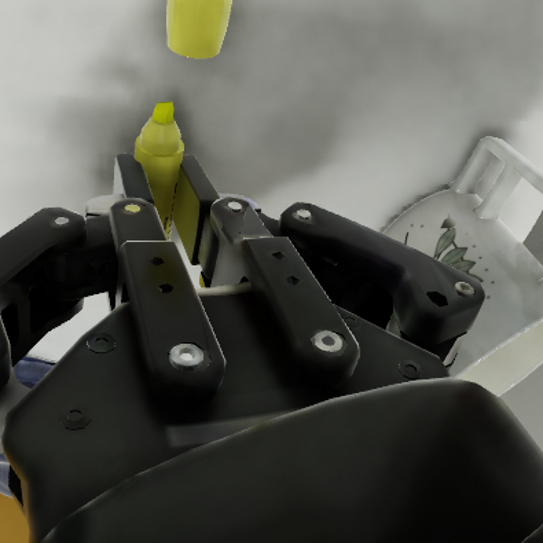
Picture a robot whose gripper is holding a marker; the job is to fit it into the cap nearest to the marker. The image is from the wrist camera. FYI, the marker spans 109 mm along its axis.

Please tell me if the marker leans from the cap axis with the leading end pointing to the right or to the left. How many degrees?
left, 1 degree
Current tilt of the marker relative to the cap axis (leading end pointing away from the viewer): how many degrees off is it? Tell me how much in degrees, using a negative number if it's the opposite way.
4
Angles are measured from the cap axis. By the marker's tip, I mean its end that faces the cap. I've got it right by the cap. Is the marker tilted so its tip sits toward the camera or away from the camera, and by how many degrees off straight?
Tip away from the camera, 4°
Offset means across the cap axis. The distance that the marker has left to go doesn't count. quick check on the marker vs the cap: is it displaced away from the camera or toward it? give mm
toward the camera, 6.0 mm
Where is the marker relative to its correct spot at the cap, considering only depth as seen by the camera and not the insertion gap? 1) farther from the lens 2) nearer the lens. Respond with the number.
2
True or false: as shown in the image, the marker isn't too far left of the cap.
False
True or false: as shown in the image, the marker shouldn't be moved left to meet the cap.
True
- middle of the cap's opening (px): [193, 47]
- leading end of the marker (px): [166, 100]
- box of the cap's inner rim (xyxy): [169, 37, 217, 57]
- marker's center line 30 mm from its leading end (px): [156, 179]
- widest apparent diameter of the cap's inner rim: 48 px
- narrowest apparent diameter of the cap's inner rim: 20 px
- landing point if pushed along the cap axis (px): [172, 52]
